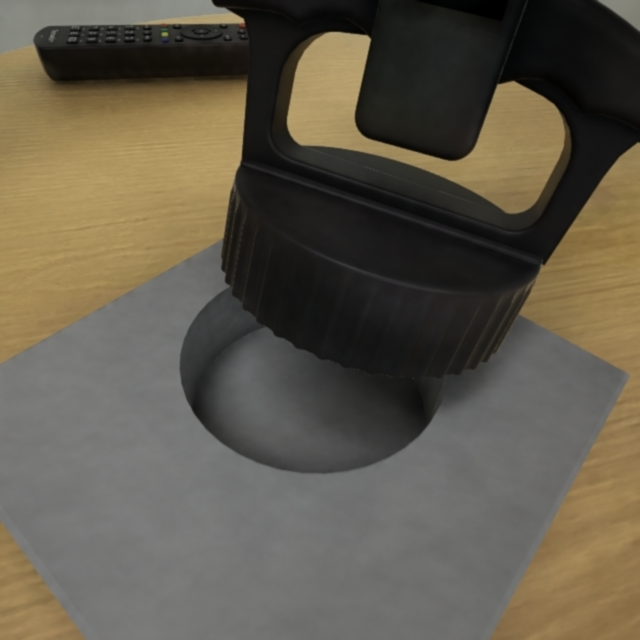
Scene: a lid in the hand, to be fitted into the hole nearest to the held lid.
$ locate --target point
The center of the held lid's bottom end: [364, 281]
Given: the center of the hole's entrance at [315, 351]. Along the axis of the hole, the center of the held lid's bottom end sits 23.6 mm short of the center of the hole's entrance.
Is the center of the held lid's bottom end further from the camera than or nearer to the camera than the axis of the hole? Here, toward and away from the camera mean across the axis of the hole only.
further
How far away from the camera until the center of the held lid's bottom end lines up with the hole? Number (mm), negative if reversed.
-4.1
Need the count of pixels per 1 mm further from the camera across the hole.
2.8
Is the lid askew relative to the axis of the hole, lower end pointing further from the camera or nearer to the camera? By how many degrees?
11° nearer
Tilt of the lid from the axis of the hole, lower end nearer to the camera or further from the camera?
nearer
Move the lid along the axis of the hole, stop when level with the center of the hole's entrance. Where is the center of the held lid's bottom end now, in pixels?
[353, 345]
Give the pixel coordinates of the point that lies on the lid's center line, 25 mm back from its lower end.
[397, 184]
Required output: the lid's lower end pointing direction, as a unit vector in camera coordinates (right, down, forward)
[-0.23, 0.79, 0.57]
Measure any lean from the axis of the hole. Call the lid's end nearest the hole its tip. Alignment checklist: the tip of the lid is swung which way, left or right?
left
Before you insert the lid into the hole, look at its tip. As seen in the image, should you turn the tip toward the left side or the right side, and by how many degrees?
The right side, 9 degrees
